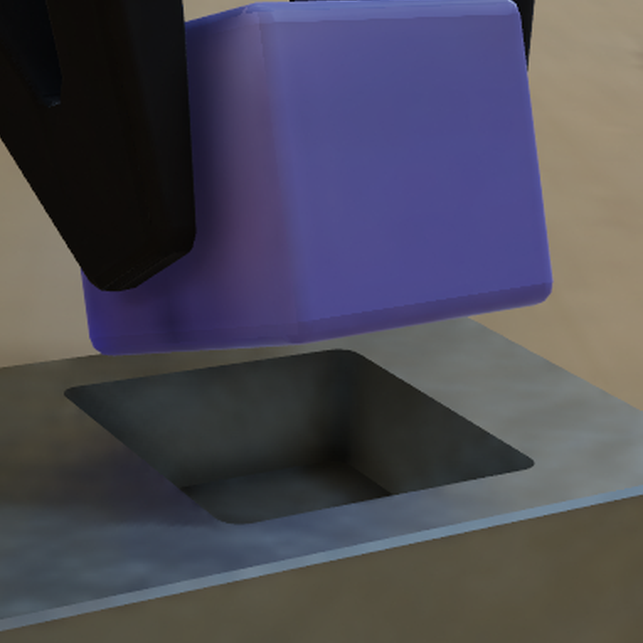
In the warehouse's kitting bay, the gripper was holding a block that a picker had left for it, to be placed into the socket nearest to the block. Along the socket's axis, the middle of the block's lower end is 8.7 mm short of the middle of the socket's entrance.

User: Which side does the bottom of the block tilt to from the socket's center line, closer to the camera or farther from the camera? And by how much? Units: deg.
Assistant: 16.4 degrees closer
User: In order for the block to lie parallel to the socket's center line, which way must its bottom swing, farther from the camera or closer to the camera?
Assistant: Farther
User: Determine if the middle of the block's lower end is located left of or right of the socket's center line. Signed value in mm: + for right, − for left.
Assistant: 1.8
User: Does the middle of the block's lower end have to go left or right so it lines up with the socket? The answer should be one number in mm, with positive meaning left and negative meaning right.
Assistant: 1.8
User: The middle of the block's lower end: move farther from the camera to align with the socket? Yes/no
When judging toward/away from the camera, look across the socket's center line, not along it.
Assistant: No
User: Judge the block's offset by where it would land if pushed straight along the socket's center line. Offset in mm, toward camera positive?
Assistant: -0.6 mm
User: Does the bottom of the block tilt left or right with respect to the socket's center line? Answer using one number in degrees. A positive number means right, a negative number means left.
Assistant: 10.8
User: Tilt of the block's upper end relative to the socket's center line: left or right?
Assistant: Left
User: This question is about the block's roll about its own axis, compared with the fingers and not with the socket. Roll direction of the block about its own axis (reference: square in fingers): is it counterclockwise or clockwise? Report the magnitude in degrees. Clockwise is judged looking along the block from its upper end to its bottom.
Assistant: 7.5 degrees counterclockwise
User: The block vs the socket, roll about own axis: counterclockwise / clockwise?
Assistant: Counterclockwise
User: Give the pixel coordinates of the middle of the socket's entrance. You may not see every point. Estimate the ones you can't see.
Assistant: (295, 426)
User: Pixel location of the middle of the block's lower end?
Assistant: (322, 330)
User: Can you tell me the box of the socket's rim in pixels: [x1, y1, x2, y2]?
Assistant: [56, 347, 543, 528]
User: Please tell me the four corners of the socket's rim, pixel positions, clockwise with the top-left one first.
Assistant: (56, 389), (348, 347), (543, 466), (227, 528)
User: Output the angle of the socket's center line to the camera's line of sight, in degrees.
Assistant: 68.2
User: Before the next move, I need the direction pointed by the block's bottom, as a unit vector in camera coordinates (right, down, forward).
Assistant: [0.12, 0.99, 0.03]
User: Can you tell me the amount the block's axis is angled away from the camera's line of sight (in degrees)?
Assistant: 87.3
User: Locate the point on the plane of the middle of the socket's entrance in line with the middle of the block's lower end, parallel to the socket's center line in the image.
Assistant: (316, 425)
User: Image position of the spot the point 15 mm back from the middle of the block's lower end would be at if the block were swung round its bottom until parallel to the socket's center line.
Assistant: (333, 160)
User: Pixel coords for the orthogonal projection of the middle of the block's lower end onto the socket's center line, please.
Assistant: (300, 332)
